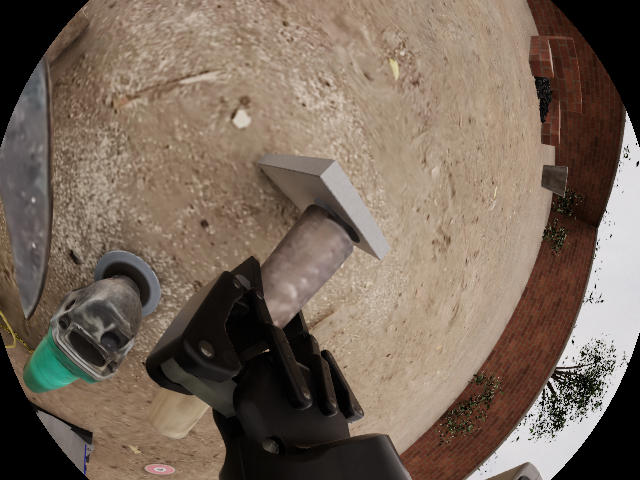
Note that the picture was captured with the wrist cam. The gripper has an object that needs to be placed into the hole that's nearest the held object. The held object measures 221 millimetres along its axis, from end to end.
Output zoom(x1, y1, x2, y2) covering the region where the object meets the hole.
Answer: zoom(240, 150, 400, 310)
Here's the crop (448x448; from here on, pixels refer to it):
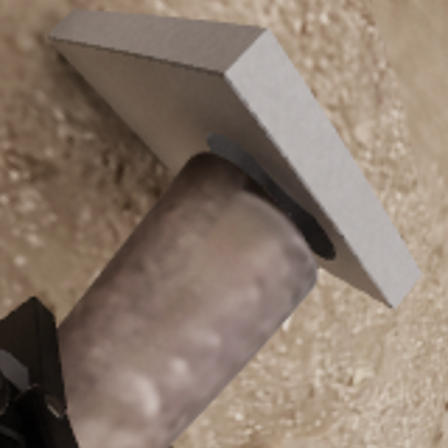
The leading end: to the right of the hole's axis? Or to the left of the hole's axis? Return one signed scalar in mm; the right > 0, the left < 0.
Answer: 0.7
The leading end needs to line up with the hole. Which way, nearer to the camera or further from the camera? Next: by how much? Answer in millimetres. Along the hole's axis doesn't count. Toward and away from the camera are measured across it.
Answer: Unclear from this view: somewhere between 1.0 mm further and 17.0 mm further. A closer look or another angle would help.
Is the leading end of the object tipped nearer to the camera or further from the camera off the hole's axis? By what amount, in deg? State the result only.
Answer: 12° further
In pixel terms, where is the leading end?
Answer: [254, 222]
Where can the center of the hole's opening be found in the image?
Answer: [271, 199]
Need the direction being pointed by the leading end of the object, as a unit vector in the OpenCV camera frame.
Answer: [0.61, -0.73, 0.31]
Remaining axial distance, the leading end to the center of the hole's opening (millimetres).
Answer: 9.4 mm
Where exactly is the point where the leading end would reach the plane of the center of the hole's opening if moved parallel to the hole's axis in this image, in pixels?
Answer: [275, 198]
